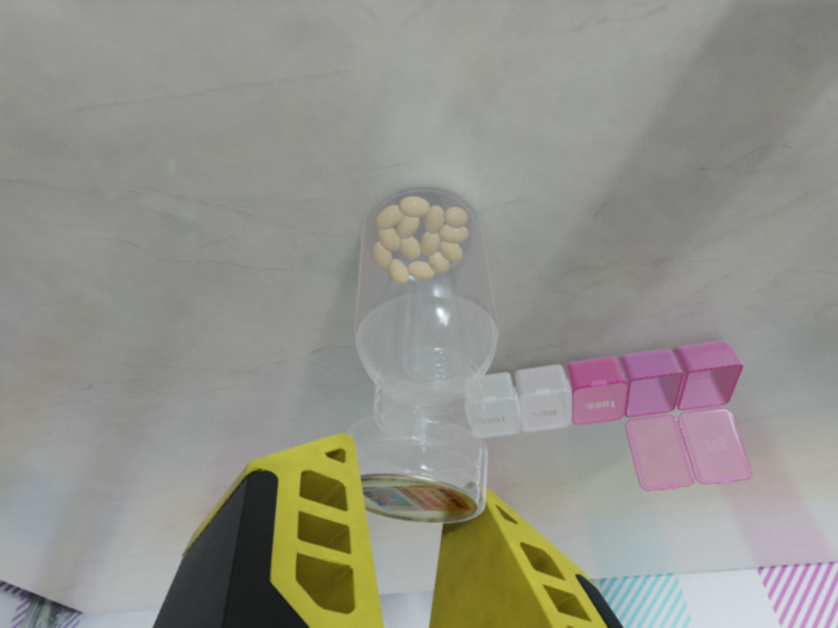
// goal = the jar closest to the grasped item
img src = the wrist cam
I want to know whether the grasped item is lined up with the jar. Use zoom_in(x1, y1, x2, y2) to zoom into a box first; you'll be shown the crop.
zoom_in(290, 290, 570, 570)
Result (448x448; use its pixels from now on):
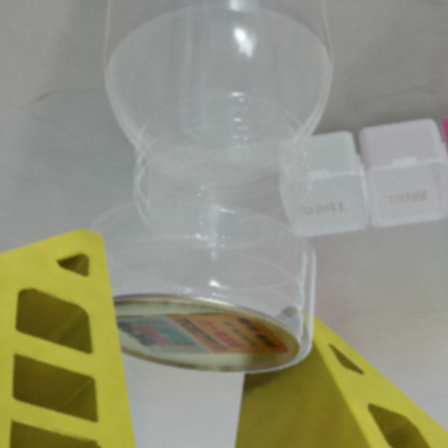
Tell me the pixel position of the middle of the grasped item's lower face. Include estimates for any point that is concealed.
(201, 250)
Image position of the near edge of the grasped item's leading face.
(196, 199)
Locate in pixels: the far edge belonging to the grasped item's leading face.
(205, 290)
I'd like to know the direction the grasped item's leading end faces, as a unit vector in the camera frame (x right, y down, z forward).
[0.12, -0.80, 0.59]
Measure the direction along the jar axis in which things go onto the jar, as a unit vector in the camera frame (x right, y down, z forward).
[-0.02, -0.74, 0.67]
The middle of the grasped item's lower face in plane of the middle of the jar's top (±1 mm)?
No
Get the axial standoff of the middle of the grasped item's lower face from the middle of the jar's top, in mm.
14.9 mm
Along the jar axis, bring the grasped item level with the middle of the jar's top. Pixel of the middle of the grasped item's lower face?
(200, 176)
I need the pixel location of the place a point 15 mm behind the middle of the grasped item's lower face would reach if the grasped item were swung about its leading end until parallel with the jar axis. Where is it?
(203, 336)
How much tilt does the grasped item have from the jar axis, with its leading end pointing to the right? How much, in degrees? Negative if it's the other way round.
8.2
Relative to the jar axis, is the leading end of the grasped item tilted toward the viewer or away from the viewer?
Toward
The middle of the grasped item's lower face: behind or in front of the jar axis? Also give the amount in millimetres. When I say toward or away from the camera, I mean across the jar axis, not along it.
In front, 11.6 mm
